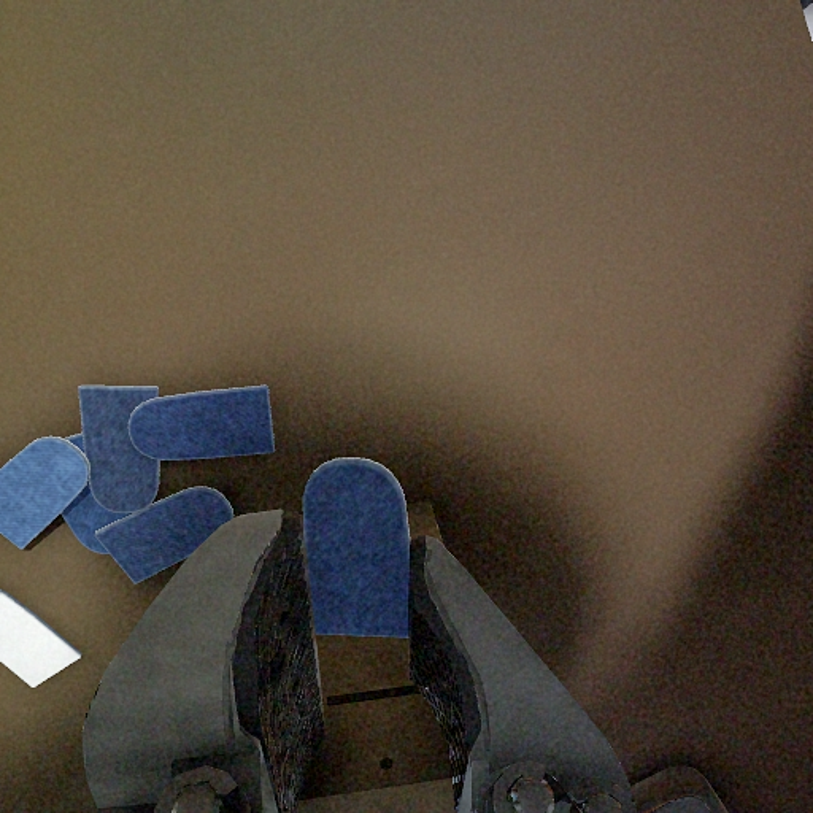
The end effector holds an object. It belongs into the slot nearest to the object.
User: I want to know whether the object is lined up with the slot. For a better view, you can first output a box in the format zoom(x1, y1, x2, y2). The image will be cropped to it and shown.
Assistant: zoom(210, 420, 580, 790)
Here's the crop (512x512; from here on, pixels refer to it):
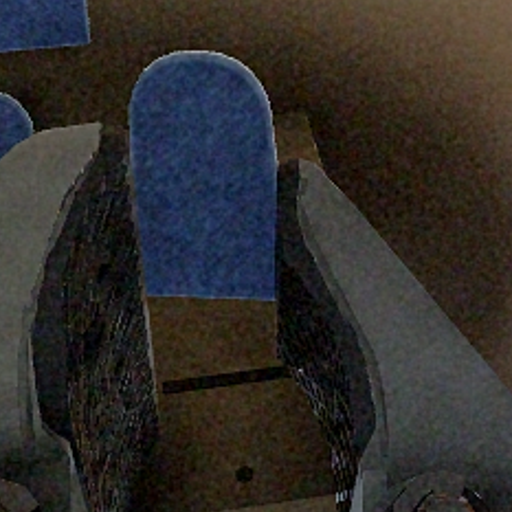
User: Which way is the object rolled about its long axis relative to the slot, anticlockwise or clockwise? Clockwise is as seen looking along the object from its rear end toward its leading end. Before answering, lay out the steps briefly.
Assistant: Across its leading end, its midline runs from [143, 292] to [285, 297]
Matched to the slot, that would run from [142, 303] to [284, 286]
So it's rolled about 13° clockwise
Answer: Clockwise
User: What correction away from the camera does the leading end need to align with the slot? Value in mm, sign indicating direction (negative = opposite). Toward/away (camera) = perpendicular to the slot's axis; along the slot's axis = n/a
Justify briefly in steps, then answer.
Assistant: Leading end at [214, 294], slot at [232, 379]
Gap along the axis ≈ 17.4 mm
Pushed straight in, it lands at [222, 392]
Its miss has a component of 12.0 px nearer to the camera
Scale that way ≈ 5.25 px/mm
Offset = 12.0 / 5.25 = 2.3 mm
Answer: +2.3
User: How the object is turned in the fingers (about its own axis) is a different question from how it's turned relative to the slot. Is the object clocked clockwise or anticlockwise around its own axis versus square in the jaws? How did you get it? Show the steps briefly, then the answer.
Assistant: Across its leading end, its midline runs from [143, 292] to [285, 297]
Square in the fingers, that would run from [142, 301] to [285, 288]
So it's rolled about 11° clockwise
Answer: Clockwise
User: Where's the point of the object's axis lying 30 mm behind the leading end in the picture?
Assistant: [199, 102]
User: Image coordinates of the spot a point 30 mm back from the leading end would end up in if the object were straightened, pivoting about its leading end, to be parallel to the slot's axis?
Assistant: [197, 102]
